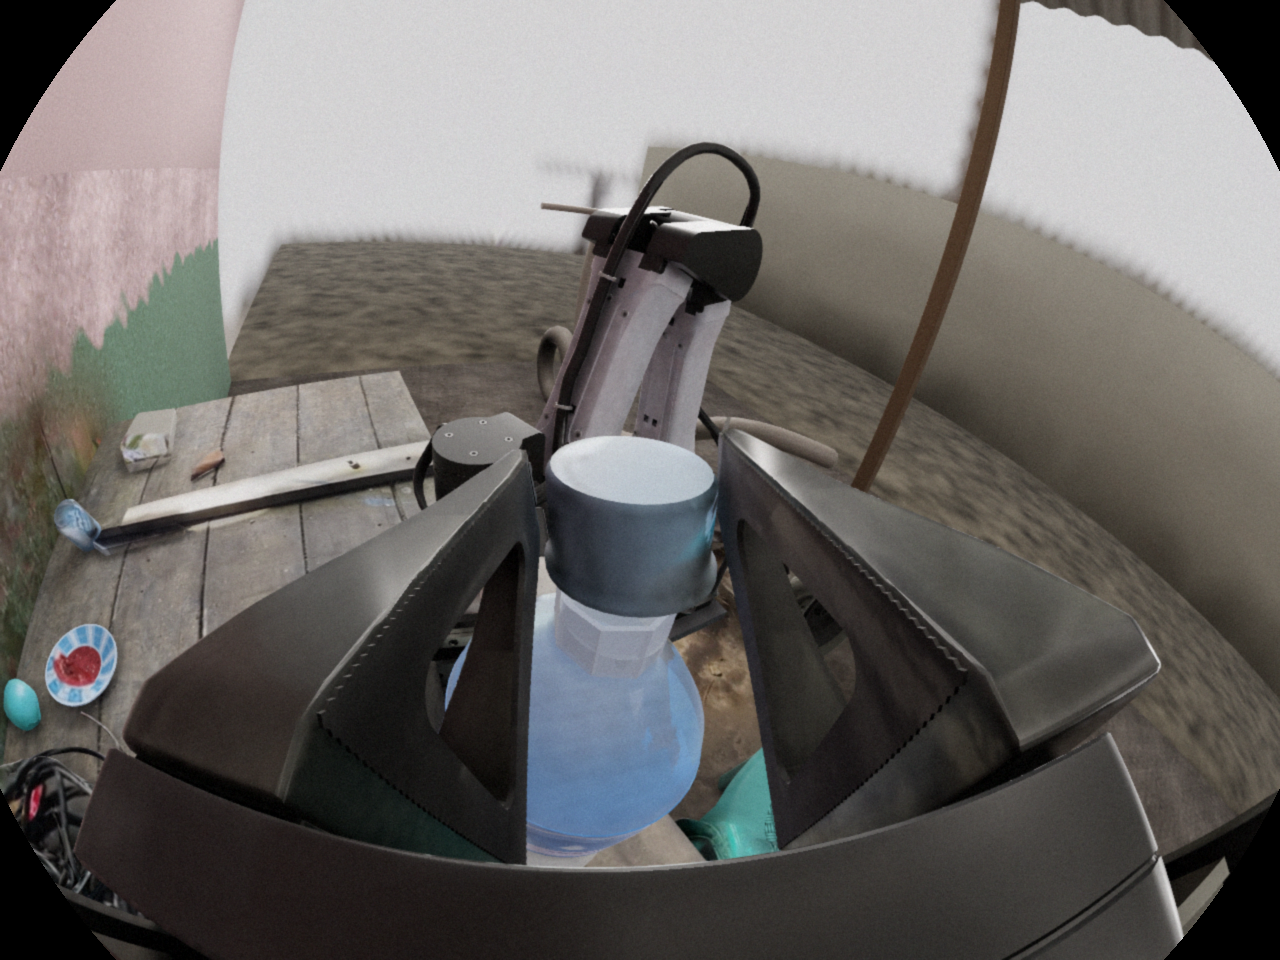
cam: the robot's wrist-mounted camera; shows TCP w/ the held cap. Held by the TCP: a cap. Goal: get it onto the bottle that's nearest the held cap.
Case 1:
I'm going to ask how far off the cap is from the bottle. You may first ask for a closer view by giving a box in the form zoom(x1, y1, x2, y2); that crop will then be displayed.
zoom(400, 390, 790, 780)
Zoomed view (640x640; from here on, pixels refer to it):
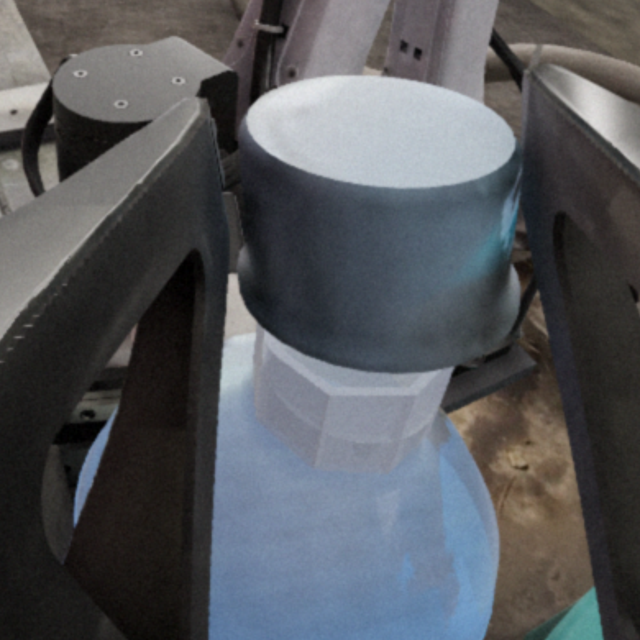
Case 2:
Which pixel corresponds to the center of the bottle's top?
[362, 318]
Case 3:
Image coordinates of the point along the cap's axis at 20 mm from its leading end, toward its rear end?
[391, 131]
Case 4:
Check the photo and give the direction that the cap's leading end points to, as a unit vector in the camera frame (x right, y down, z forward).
[-0.08, 0.89, 0.44]
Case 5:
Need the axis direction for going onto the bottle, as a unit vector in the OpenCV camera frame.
[-0.20, 0.82, 0.53]
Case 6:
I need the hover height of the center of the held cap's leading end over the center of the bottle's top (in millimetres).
12.7 mm
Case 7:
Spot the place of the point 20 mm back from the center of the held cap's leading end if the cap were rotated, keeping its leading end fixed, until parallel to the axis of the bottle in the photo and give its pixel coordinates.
[413, 144]
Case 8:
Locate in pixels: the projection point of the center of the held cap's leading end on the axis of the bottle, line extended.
[379, 249]
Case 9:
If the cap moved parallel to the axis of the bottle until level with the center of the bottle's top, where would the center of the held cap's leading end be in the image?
[360, 351]
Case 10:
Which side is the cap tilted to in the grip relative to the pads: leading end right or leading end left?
Left
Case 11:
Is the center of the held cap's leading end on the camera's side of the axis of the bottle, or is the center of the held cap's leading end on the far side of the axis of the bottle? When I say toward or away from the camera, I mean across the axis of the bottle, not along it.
Camera's side
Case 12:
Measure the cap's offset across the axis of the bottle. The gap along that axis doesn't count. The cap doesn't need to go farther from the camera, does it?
Yes, it does.
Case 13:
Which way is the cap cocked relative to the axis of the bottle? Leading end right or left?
Right
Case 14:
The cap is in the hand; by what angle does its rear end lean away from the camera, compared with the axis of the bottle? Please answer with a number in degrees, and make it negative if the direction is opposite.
5.7
